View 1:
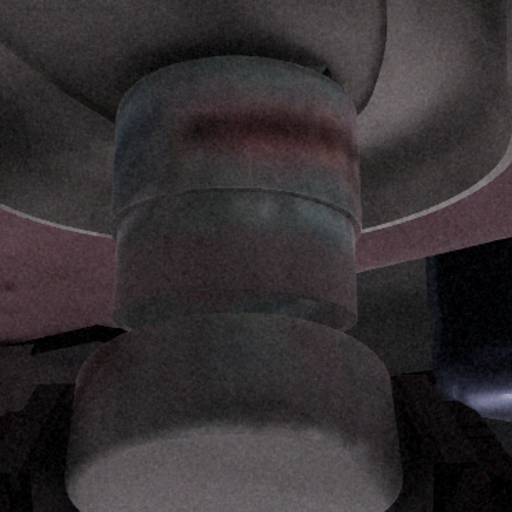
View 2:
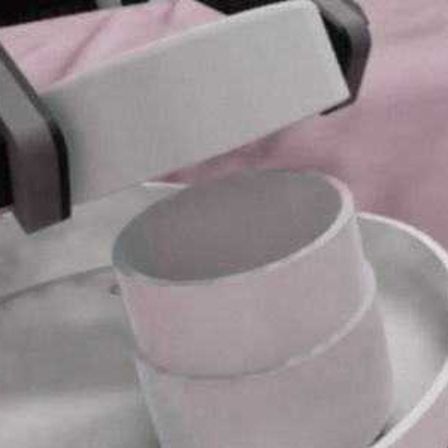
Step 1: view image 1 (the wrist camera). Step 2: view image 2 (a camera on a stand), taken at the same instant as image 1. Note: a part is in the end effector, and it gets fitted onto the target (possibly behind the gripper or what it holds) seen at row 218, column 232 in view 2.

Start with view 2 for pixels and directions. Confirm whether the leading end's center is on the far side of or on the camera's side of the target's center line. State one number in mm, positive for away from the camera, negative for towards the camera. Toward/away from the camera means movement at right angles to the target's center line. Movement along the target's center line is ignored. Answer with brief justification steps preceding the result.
View 2: leading end at (208, 150), target at (232, 218)
View 1: leading end at (233, 393), target at (234, 323)
Let g be the gap along the axis, d the offset away from view 2's camera, and s the offset to the right in view 2
s ≈ -1.2 mm
In view 2 it looks 13.2 mm out along the axis: 0.91 g + 0.42 d = 13.2
In view 1 it looks 12.6 mm out along the axis: 0.97 g - 0.2 d + 0.1 s = 12.6
Solving: g = 13.5 mm, d = 2.1 mm
=> 2.1
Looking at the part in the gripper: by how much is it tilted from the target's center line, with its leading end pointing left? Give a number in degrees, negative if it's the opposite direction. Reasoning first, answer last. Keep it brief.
Leading end at (208, 150)
10 mm back along its center line: (188, 99)
If it were straight, that would be at (195, 99)
The difference has a component of 7.1 px left
At about 5.59 px/mm, that's 7.1 / 5.59 = 1.3 mm
Its rear end leans asin(1.3 / 10) = 7° that way, so its leading end points right
=> -7
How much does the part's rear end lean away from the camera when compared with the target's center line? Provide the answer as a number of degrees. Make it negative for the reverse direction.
17
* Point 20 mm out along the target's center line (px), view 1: (233, 432)
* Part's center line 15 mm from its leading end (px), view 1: (233, 475)
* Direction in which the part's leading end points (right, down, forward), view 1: [-0.01, -0.80, 0.60]
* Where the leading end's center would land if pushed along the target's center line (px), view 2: (224, 215)
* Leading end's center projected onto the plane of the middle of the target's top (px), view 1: (234, 320)
